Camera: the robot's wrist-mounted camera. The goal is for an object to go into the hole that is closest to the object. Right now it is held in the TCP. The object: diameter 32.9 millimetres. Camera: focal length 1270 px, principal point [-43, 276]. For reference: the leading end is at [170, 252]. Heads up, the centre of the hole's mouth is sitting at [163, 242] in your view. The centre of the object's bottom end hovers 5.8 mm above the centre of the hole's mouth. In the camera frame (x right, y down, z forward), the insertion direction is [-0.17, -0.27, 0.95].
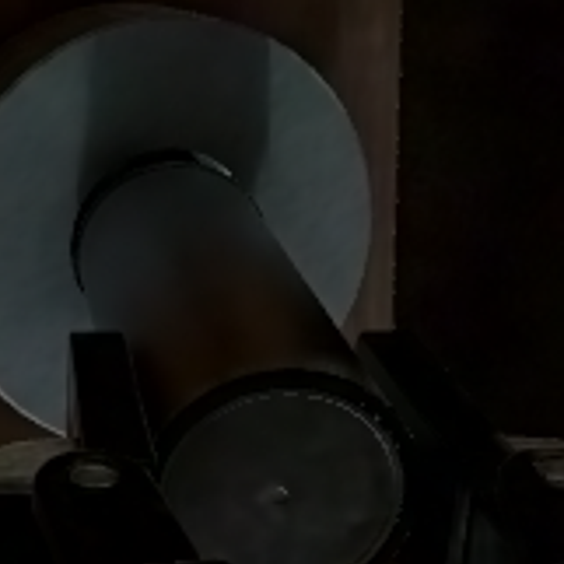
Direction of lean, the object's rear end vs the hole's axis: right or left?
left
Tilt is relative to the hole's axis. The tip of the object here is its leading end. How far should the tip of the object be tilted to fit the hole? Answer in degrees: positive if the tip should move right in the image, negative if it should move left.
-10.0°
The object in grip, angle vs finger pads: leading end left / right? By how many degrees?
left, 0.7 deg
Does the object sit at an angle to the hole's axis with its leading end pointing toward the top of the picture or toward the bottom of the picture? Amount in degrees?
up, 5.4 deg
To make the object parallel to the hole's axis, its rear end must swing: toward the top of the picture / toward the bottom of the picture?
up
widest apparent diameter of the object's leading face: 194 px
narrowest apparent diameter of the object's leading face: 176 px
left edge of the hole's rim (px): [71, 247]
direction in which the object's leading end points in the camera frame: [0.00, -0.37, 0.93]
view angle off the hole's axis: 24.0 deg
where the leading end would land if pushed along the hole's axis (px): [159, 244]
